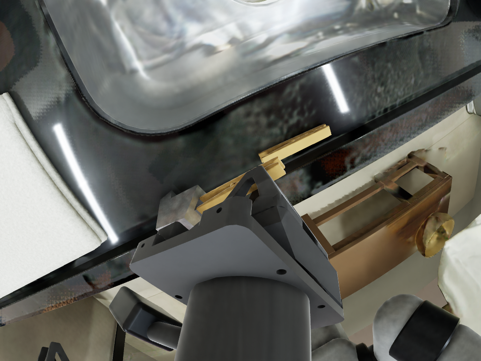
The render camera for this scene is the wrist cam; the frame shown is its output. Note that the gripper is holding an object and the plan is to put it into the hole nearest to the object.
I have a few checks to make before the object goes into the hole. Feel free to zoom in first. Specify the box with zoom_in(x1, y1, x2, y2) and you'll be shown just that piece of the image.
zoom_in(170, 150, 270, 250)
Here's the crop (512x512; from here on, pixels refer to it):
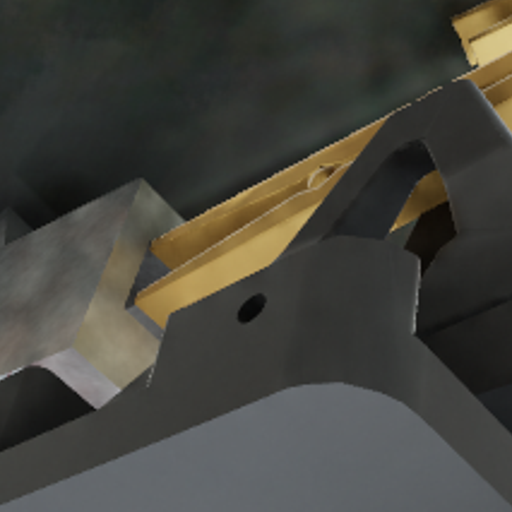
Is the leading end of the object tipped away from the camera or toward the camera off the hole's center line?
Toward
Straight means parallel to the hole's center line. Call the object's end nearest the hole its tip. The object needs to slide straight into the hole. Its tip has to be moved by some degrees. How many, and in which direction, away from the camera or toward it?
4 degrees, away from the camera.
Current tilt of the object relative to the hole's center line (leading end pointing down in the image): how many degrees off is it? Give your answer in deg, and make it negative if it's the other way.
4
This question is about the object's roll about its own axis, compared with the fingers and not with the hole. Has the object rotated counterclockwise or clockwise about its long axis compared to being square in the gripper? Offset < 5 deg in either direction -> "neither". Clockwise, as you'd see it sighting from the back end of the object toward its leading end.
neither
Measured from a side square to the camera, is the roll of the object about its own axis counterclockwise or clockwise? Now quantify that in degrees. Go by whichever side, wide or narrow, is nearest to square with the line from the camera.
33 deg counterclockwise
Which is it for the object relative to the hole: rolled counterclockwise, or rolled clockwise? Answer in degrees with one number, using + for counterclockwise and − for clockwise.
1
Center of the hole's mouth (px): (159, 294)
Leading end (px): (164, 290)
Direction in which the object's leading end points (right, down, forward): [-0.80, 0.43, 0.42]
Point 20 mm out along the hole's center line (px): (247, 257)
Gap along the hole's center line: 1.8 mm
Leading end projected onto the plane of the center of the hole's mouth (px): (156, 293)
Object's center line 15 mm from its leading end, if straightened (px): (230, 262)
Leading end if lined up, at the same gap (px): (166, 291)
